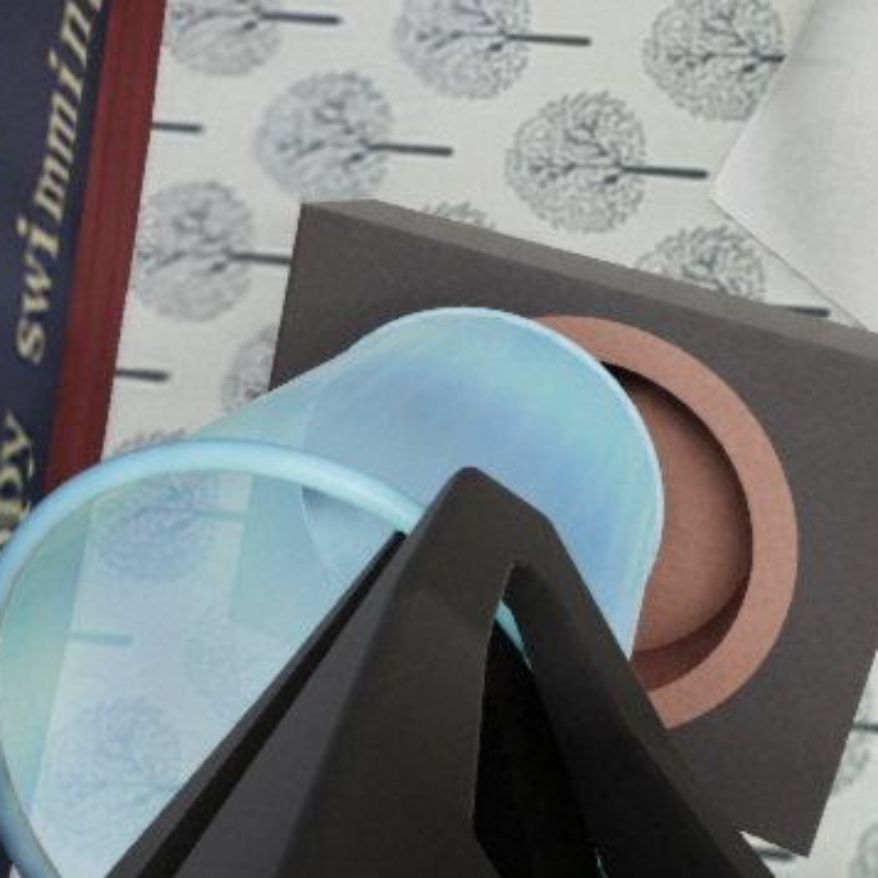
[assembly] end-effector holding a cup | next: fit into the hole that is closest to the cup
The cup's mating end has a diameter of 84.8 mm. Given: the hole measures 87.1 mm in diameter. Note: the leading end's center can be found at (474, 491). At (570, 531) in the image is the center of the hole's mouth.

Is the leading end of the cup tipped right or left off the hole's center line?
Left
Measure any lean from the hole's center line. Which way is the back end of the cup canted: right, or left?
It's canted right.
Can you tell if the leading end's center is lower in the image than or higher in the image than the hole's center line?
Higher
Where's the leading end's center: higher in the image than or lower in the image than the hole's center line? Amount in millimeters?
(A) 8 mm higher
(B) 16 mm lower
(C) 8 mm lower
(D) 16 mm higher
D
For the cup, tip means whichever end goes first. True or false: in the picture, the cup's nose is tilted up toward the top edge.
True
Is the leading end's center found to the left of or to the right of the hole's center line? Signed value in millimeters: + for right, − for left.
-16
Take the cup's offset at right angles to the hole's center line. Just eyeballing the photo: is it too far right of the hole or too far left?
It's too far left.
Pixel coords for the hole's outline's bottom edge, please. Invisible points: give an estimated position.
(569, 697)
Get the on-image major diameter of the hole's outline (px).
361 px
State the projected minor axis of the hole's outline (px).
324 px
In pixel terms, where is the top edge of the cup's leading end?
(469, 306)
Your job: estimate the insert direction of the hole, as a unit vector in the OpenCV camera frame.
[0.30, -0.13, 0.94]
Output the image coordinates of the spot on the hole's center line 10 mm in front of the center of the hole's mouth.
(560, 546)
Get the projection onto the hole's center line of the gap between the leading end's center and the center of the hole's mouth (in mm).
24 mm
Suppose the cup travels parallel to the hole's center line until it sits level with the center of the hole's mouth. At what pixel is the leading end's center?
(507, 461)
